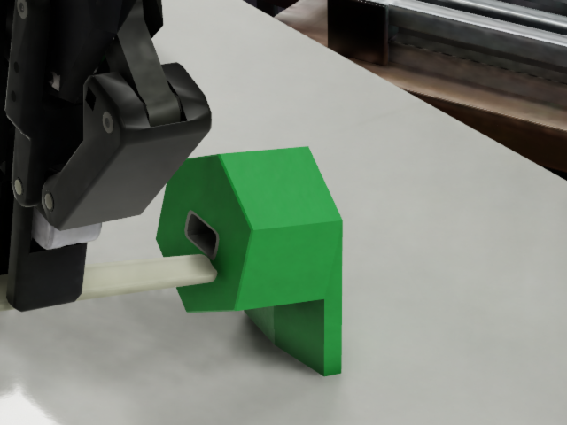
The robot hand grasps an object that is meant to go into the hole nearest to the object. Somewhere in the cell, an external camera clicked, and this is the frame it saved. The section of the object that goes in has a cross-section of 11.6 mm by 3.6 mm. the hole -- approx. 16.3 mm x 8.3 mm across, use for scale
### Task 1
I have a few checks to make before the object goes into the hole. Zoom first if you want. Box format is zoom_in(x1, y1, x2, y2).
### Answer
zoom_in(80, 170, 250, 340)
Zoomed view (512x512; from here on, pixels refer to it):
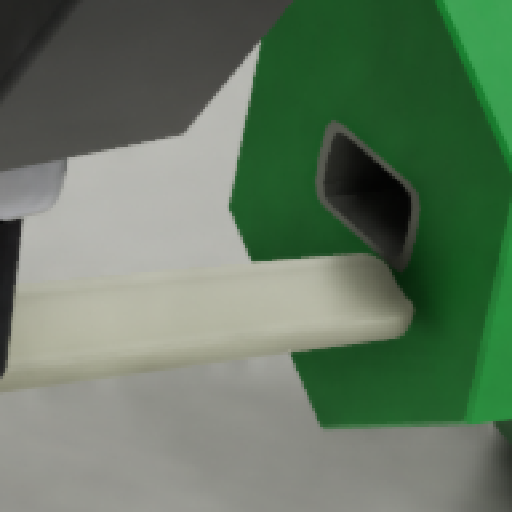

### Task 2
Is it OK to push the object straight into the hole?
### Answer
No. Roll the object 16 deg counterclockwise, as seen from its tail end. Move the object 10.5 mm up in the image and 4.6 mm away from the camera. Then push it straight in.

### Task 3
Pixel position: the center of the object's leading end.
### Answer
(397,293)

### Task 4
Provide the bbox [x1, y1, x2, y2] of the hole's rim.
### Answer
[324, 133, 410, 258]

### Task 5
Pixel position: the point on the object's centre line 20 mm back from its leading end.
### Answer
(231,312)

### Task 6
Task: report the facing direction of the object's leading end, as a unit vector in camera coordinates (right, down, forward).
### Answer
[0.83, -0.08, 0.55]

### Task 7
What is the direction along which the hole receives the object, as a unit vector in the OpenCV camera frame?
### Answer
[0.81, -0.09, 0.57]

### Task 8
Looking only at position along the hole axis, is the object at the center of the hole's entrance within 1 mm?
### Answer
Yes

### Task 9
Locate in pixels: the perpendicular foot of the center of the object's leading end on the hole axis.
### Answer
(362,195)

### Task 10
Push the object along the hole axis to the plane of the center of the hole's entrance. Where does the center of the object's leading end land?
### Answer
(402,293)

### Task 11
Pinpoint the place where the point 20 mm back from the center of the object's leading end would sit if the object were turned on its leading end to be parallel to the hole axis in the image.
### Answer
(233,313)
